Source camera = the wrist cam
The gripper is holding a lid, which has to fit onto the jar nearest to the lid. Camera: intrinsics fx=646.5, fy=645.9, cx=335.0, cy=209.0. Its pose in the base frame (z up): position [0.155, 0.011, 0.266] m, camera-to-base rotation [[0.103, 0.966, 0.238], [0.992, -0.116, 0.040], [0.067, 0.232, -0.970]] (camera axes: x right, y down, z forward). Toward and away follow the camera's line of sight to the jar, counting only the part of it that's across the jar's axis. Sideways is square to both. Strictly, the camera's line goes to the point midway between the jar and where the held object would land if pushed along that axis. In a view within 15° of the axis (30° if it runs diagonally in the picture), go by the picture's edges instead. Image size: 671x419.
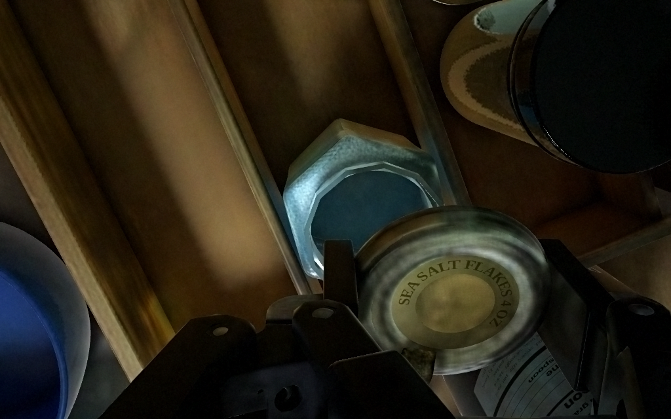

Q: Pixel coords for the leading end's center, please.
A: (445, 287)
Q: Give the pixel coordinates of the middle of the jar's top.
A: (377, 236)
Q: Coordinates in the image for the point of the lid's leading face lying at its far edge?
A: (485, 348)
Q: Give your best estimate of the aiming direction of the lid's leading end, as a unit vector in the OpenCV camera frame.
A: [-0.03, -0.57, 0.82]
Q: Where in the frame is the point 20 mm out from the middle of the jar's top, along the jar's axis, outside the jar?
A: (386, 256)
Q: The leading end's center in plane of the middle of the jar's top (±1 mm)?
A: No
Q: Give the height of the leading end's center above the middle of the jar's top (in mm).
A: 31.9 mm
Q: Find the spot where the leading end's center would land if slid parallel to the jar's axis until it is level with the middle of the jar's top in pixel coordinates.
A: (420, 250)
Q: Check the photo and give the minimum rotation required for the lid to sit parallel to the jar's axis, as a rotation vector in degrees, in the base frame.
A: [-4, -21, 0]
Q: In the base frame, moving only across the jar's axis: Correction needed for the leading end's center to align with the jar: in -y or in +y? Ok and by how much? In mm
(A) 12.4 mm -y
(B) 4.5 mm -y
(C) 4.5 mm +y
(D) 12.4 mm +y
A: A
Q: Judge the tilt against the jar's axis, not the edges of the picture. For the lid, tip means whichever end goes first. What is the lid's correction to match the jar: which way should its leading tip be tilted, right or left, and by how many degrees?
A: Left, 11.6 degrees
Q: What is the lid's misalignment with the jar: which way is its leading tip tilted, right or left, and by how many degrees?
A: Right, 11.6 degrees
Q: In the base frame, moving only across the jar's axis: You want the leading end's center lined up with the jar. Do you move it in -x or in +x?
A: -x
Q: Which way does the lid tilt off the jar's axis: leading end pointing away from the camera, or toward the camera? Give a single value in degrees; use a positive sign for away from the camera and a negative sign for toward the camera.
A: -17.7
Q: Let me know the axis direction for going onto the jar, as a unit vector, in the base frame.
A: [0.00, 0.00, -1.00]
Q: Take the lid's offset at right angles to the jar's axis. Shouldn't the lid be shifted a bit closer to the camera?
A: Yes
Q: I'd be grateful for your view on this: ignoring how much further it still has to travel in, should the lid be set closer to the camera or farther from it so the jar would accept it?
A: closer
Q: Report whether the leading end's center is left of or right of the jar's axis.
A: Right
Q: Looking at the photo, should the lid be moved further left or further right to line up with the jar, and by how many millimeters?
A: Further left, 8.9 mm
